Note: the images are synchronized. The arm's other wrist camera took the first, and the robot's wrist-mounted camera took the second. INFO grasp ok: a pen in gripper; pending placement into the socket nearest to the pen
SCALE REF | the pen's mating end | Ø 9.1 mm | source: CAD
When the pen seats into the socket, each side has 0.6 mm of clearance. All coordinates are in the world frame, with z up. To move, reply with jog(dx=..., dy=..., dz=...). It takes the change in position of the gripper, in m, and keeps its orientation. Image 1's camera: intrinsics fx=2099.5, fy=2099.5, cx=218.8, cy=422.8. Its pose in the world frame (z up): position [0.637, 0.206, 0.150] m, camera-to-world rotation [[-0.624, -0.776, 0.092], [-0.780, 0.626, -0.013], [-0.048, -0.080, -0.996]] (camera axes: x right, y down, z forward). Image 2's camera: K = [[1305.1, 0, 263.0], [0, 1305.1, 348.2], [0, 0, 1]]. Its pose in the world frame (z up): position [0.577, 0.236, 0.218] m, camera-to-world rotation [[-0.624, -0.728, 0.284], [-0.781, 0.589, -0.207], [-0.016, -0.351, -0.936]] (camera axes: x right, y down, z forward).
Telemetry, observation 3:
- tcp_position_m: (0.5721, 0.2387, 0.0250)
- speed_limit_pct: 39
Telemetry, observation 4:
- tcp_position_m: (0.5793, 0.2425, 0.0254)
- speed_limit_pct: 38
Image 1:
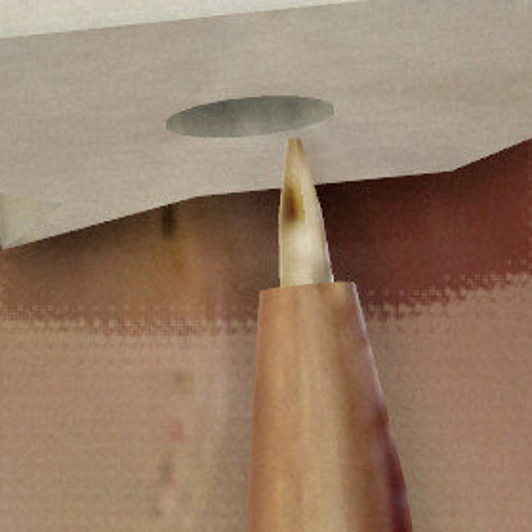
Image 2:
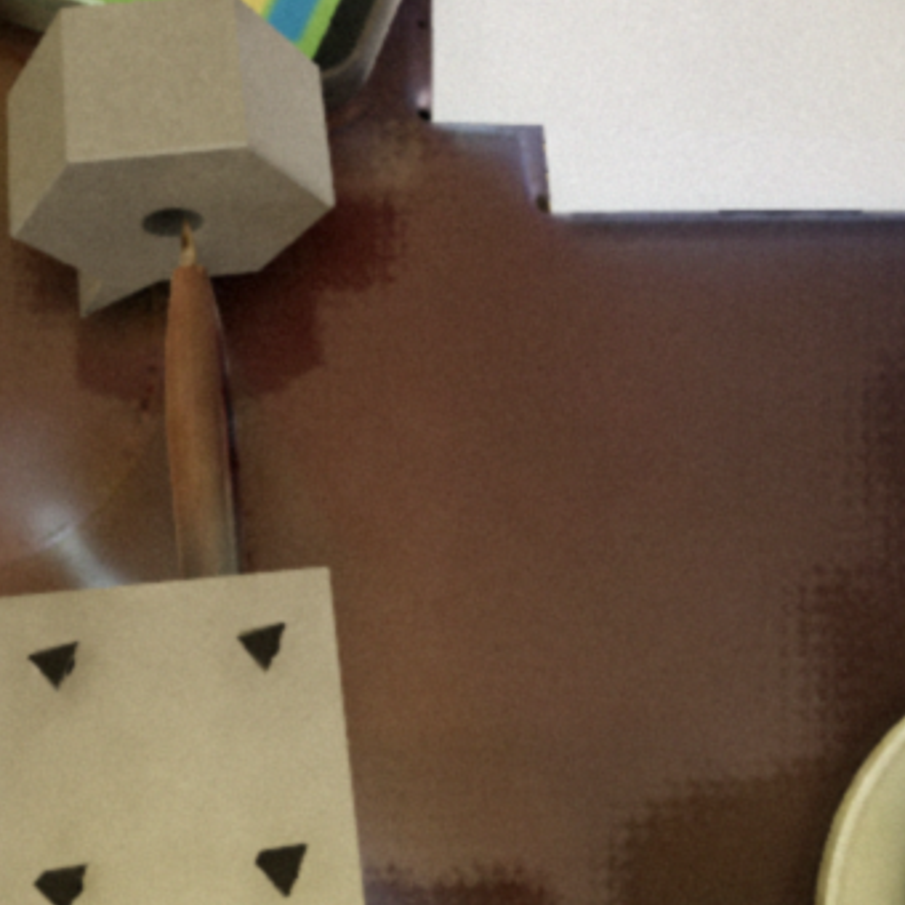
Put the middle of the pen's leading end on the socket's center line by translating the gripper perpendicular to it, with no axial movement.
jog(dx=0.0013, dy=0.0020, dz=-0.0062)
